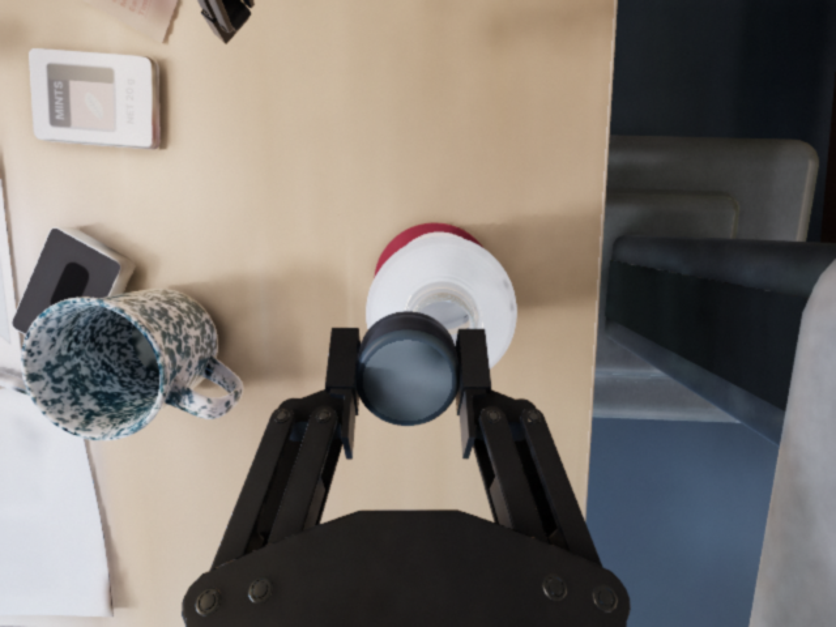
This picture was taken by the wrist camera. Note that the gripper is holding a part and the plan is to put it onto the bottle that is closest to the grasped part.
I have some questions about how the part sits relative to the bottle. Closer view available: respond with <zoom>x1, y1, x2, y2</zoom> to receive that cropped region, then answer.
<zoom>350, 240, 570, 460</zoom>
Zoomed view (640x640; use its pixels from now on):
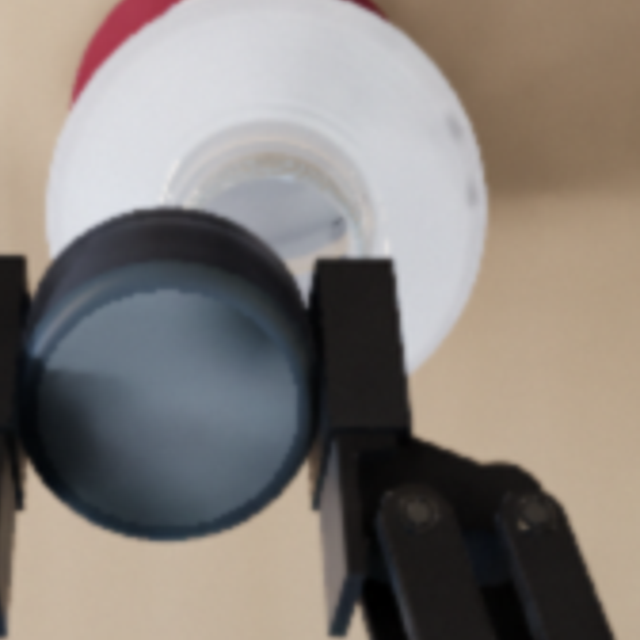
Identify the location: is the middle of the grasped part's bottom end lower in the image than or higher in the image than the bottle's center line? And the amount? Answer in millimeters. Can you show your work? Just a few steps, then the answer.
Leading end at (167, 339), bottle at (269, 265)
Gap along the axis ≈ 25.0 mm
Pushed straight on, it lands at (178, 287)
Its miss has a component of 22.6 px toward the bottom of the picture
Scale that way ≈ 7.78 px/mm
Offset = 22.6 / 7.78 = 2.9 mm
=> lower, 2.9 mm
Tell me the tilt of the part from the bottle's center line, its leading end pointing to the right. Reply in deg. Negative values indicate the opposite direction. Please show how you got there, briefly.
Leading end at (167, 339)
10 mm back along its center line: (167, 378)
If it were straight, that would be at (162, 365)
The difference has a component of 5.4 px to the right
At about 9.81 px/mm, that's 5.4 / 9.81 = 0.6 mm
Its rear end leans asin(0.6 / 10) = 3° that way, so its leading end points to the left
=> -3
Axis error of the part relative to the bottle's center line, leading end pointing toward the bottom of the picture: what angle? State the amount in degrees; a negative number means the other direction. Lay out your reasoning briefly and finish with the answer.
Leading end at (167, 339)
10 mm back along its center line: (167, 378)
If it were straight, that would be at (162, 365)
The difference has a component of 13.5 px toward the bottom of the picture
At about 9.48 px/mm, that's 13.5 / 9.48 = 1.4 mm
Its rear end leans asin(1.4 / 10) = 8° that way, so its leading end points toward the top of the picture
=> -8
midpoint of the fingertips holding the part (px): (168, 313)
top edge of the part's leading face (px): (167, 204)
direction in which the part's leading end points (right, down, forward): [-0.02, -0.31, 0.95]
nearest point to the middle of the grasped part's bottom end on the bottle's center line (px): (272, 314)
